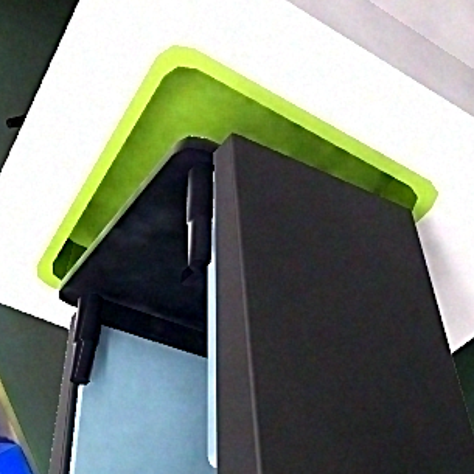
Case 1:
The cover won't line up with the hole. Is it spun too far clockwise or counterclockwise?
It's spun 2° too far clockwise.

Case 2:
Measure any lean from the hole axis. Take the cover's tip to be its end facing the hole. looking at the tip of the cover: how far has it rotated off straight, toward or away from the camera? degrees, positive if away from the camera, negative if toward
-10°

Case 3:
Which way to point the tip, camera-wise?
Away from the camera.

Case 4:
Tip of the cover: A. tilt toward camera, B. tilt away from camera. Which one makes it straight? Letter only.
B
